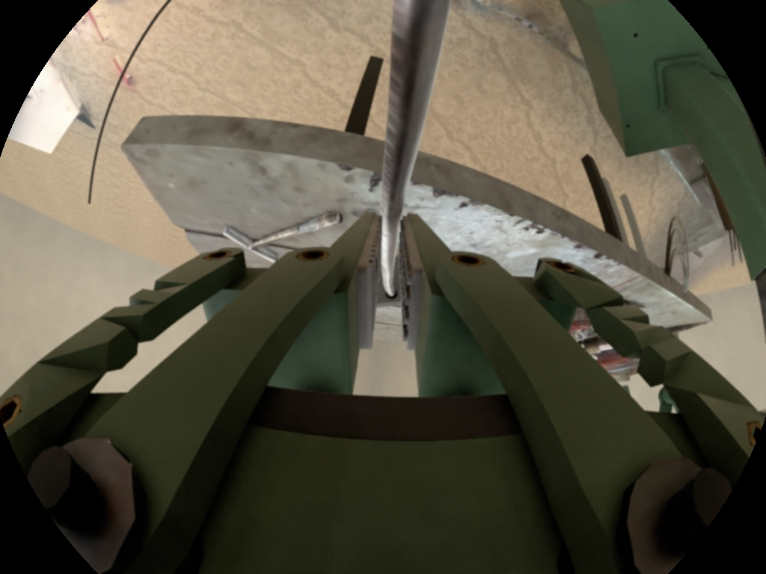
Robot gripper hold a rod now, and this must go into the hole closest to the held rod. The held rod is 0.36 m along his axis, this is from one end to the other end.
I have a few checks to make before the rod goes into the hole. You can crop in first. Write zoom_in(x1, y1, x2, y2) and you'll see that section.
zoom_in(350, 250, 450, 350)
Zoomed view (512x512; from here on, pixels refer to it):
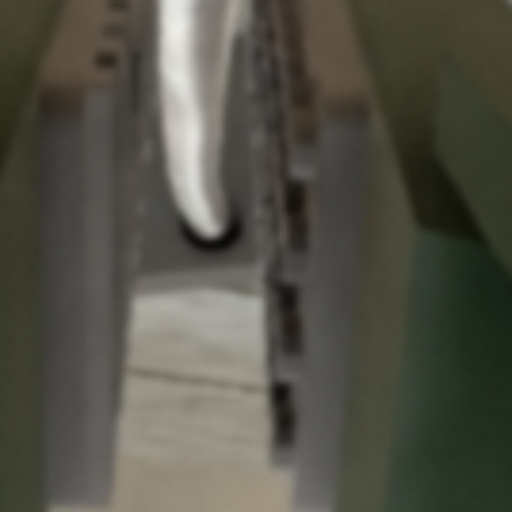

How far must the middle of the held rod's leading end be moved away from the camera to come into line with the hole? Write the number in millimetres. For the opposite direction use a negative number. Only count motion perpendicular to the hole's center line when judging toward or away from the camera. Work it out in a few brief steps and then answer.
Leading end at (209, 217), hole at (212, 222)
Gap along the axis ≈ 1.6 mm
Pushed straight in, it lands at (209, 219)
Its miss has a component of 3.3 px further from the camera
Scale that way ≈ 3.96 px/mm
Offset = 3.3 / 3.96 = 0.8 mm
So: -0.8

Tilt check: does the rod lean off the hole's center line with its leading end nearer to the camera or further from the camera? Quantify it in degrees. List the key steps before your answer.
If it were straight, the rod would be seen about 18° from end-on
It's seen about 8° from end-on
Its rear end leans 18 - 8 = 10° nearer to the camera, so its leading end points further from the camera
So: Further, 10°
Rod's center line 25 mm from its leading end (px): (210, 201)
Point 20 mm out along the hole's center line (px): (211, 195)
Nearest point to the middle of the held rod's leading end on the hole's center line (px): (212, 220)
